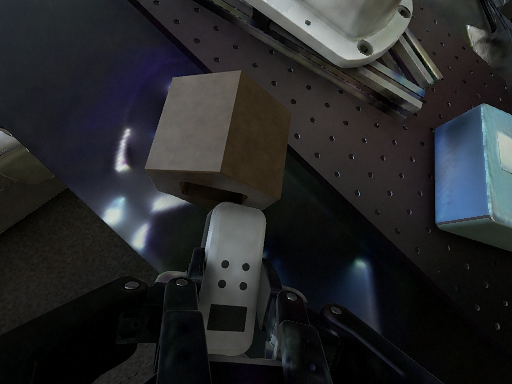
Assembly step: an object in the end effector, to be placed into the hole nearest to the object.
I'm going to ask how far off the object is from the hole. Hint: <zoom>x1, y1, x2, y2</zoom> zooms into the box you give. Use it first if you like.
<zoom>80, 84, 380, 384</zoom>
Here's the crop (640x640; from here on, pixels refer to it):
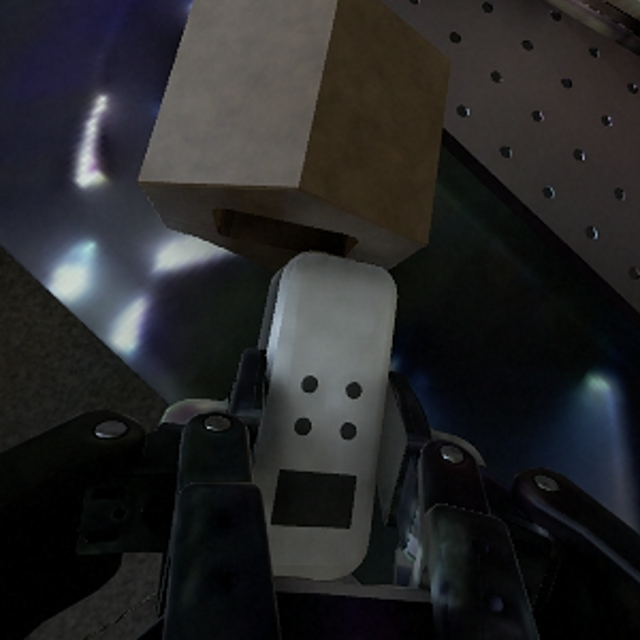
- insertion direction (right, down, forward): [0.15, -0.95, 0.28]
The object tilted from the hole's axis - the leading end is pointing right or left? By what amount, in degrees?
left, 1.2 degrees
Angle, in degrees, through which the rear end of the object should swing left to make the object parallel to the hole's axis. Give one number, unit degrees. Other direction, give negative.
+1.2
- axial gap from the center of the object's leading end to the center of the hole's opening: 2.0 mm
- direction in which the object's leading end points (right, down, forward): [0.13, -0.94, 0.31]
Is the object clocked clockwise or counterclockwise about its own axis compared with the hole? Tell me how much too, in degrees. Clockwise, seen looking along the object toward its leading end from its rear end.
clockwise, 8.0 degrees
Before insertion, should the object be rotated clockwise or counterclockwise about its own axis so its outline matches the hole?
counterclockwise
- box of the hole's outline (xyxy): [210, 205, 362, 260]
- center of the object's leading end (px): [336, 263]
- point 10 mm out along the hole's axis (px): [276, 271]
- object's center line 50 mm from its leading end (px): [309, 439]
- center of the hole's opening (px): [284, 236]
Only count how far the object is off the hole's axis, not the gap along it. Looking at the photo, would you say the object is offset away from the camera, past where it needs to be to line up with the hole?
Yes
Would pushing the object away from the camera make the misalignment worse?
Yes
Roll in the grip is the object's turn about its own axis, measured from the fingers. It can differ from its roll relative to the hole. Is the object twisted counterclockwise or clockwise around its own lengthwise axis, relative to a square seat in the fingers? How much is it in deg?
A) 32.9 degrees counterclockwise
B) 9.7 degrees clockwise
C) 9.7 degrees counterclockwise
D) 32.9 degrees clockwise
B
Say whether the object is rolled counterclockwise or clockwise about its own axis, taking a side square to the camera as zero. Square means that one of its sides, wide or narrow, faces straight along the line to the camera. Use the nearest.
clockwise
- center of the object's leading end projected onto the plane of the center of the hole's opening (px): [337, 257]
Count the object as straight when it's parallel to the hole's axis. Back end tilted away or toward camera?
toward
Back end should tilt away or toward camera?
away
